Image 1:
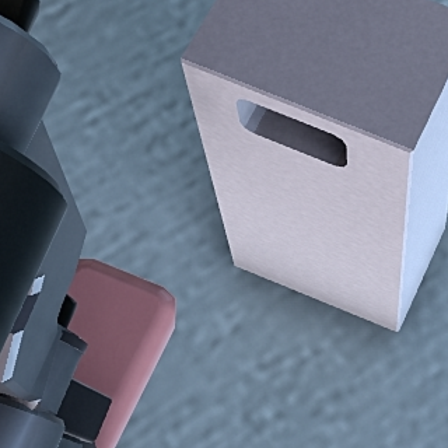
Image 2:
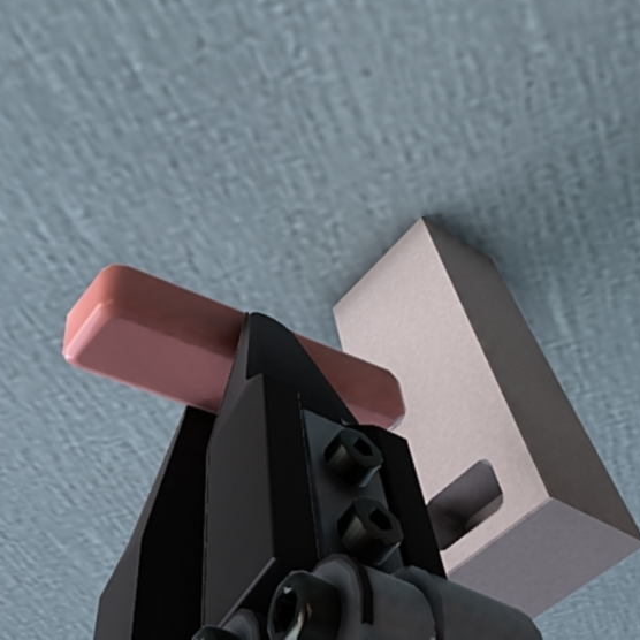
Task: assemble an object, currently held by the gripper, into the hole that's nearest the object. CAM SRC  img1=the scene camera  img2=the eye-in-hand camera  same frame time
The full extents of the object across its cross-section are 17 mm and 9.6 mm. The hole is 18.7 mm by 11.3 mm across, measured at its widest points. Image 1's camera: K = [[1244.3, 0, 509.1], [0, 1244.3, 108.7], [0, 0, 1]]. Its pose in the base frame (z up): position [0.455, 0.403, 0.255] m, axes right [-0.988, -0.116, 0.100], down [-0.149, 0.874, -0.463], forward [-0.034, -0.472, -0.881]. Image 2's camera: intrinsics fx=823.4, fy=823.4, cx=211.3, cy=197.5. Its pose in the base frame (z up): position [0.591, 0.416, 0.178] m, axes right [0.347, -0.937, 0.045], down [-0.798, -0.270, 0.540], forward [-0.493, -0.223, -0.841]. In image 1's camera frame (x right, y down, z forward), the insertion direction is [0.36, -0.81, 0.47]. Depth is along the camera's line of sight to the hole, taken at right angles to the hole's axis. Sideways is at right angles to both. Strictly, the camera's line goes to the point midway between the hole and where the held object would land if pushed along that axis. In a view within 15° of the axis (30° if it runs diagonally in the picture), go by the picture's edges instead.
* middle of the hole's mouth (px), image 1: (292, 133)
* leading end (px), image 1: (130, 279)
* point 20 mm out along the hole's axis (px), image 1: (233, 243)
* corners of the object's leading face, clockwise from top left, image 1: (78, 247), (181, 289), (179, 310), (81, 270)
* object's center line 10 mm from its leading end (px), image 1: (97, 341)
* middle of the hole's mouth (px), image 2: (462, 504)
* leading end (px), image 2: (378, 419)
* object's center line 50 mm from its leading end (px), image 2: (125, 325)
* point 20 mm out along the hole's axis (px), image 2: (385, 469)
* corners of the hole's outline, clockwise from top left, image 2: (422, 506), (487, 454), (507, 503), (437, 556)
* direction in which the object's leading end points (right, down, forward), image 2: [0.84, 0.39, 0.37]
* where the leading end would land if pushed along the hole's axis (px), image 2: (503, 480)
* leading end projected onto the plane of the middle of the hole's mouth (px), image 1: (230, 105)
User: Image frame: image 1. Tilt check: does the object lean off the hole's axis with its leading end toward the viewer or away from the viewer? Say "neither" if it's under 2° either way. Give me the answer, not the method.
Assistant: away
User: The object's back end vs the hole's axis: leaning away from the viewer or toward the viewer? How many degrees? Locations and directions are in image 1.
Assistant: toward, 5°
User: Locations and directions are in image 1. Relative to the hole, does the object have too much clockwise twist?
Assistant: Yes.
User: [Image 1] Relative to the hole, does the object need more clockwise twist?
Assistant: No.
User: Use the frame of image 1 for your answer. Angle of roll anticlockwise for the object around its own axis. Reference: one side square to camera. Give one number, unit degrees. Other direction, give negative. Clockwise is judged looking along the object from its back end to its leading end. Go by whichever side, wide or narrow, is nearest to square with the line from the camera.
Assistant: 10
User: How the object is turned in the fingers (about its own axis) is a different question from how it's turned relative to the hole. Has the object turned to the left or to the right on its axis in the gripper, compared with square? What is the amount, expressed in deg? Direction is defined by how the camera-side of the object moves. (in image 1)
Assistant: right, 14°
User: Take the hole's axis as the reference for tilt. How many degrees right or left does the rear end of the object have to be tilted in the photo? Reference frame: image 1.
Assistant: 2° left.
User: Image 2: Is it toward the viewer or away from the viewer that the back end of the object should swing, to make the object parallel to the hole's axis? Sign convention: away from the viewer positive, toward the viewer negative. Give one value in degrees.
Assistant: 1
